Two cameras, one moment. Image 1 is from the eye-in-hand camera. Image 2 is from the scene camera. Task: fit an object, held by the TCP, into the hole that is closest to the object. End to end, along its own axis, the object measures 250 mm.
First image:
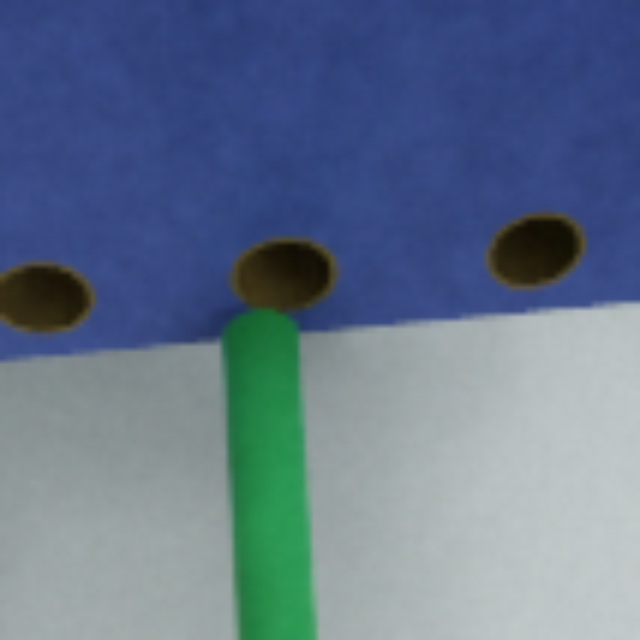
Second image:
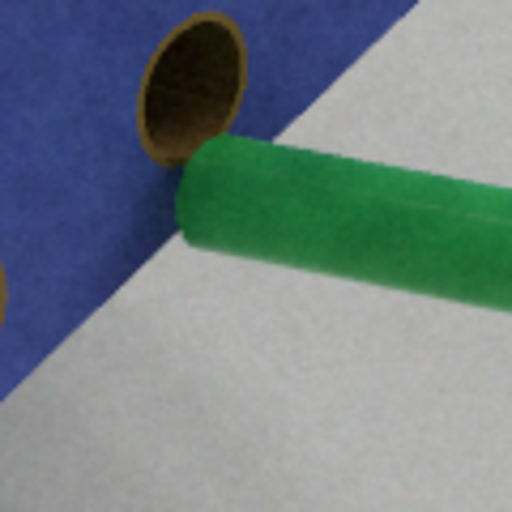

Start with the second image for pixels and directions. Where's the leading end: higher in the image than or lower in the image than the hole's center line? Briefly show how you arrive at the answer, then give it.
Leading end at (216, 192), hole at (192, 89)
Gap along the axis ≈ 2.5 mm
Pushed straight in, it lands at (186, 184)
Its miss has a component of 93.2 px toward the bottom of the picture
Scale that way ≈ 14.71 px/mm
Offset = 93.2 / 14.71 = 6.3 mm
So: lower
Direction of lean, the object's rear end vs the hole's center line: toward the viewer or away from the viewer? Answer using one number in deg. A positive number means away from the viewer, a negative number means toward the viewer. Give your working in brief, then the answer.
If it were straight, the object would be seen about 54° from end-on
It's seen about 53° from end-on
Its rear end leans 54 - 53 = 1° toward the viewer, so its leading end points away from the viewer
So: -1
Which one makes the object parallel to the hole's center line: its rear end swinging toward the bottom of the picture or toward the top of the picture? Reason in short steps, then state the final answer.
Leading end at (216, 192)
20 mm back along its center line: (456, 243)
If it were straight, that would be at (455, 258)
The difference has a component of 14.8 px toward the top of the picture
At about 15.21 px/mm, that's 14.8 / 15.21 = 1.0 mm
Its rear end leans asin(1.0 / 20) = 3° that way, so its leading end points toward the bottom of the picture
So: down
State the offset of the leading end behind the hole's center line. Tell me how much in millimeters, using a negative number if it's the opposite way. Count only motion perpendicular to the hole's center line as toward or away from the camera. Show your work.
The second image: leading end at (216, 192), hole at (192, 89)
The first image: leading end at (259, 337), hole at (283, 275)
Let g be the gap along the axis, d the offset away from the second image's camera, and s the offset downward in the second image
s ≈ 6.3 mm
In the second image it looks 3.3 mm out along the axis: 0.8 g + 0.6 d - 0.01 s = 3.3
In the first image it looks -2.8 mm across the axis (right is positive): 0.73 d - 0.68 s = -2.8
Solving: g = 2.7 mm, d = 2.0 mm
So: 2.0
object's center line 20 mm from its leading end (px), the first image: (265, 478)
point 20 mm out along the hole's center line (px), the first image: (285, 424)
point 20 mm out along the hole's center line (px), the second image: (430, 152)
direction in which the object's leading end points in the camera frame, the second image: [-0.69, -0.14, 0.71]
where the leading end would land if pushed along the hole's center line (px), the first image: (259, 319)
